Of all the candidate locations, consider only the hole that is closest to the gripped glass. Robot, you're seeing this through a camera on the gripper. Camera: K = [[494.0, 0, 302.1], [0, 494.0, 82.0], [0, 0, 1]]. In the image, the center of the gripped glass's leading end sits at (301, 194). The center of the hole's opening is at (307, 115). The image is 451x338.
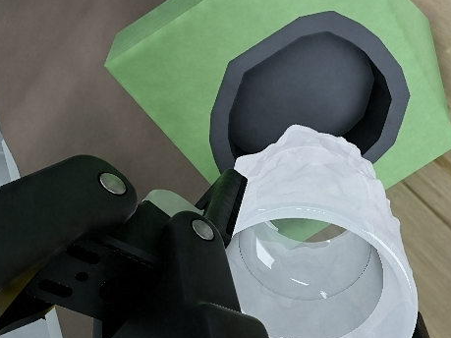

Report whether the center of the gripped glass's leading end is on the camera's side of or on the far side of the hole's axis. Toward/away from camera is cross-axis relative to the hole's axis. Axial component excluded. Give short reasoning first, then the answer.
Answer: Leading end at (301, 194), hole at (307, 115)
Gap along the axis ≈ 7.8 mm
Pushed straight in, it lands at (297, 181)
Its miss has a component of 57.1 px away from the camera
Scale that way ≈ 2.3 px/mm
Offset = 57.1 / 2.3 = 24.8 mm
Answer: far side

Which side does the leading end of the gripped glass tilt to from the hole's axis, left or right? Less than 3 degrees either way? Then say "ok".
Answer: right

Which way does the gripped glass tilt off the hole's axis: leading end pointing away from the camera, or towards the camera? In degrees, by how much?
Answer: away, 12 degrees
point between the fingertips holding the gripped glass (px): (303, 256)
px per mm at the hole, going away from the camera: 2.5
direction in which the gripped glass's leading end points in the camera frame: [0.06, -0.29, 0.95]
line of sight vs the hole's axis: 31 degrees
